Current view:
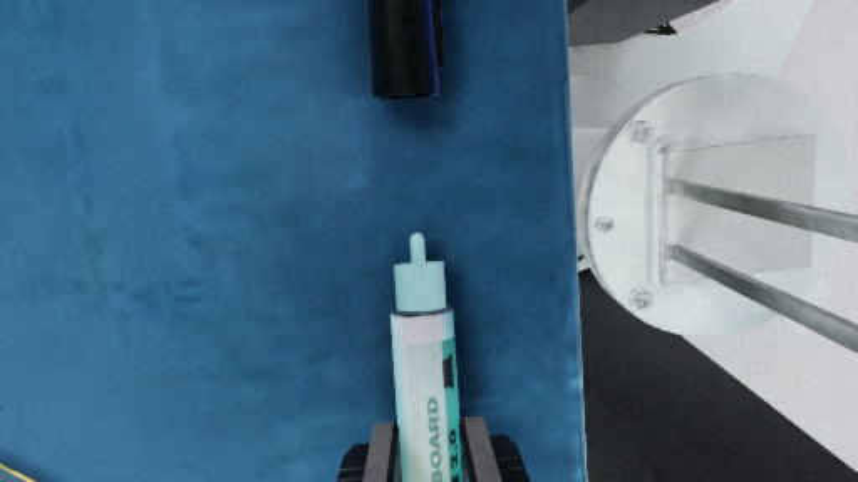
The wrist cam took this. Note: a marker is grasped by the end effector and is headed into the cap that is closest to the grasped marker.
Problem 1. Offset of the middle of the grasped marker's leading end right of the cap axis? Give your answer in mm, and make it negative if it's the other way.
0

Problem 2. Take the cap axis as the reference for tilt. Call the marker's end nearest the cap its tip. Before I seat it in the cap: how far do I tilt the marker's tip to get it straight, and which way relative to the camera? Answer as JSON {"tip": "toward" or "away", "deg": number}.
{"tip": "toward", "deg": 12}

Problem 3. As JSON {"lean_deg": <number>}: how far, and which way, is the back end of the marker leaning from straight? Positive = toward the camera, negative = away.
{"lean_deg": 12}

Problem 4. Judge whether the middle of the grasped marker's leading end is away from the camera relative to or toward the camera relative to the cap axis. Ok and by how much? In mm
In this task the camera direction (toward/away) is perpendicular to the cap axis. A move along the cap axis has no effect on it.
Hard to tell from this view: somewhere between 19 mm toward and 10 mm away. A closer look or another angle would help.

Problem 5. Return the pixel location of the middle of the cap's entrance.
(405, 96)

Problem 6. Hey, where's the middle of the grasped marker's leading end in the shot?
(416, 232)

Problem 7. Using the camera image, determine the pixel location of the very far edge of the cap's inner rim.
(405, 98)

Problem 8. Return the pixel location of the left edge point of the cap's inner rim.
(376, 98)

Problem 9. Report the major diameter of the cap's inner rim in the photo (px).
57 px

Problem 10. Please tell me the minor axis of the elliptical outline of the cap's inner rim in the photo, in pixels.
3 px

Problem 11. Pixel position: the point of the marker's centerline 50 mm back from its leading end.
(429, 427)

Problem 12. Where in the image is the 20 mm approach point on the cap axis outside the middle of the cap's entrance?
(411, 179)

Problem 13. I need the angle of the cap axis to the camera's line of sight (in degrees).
87°

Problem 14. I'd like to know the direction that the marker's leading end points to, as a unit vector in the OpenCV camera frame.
[-0.06, -1.00, -0.01]

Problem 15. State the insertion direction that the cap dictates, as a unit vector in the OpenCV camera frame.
[-0.07, -0.97, -0.22]

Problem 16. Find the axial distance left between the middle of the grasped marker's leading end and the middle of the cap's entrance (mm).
34 mm

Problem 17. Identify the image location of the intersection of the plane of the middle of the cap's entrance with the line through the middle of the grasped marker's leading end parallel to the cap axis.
(406, 96)

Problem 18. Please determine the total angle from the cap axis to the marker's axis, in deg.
12°
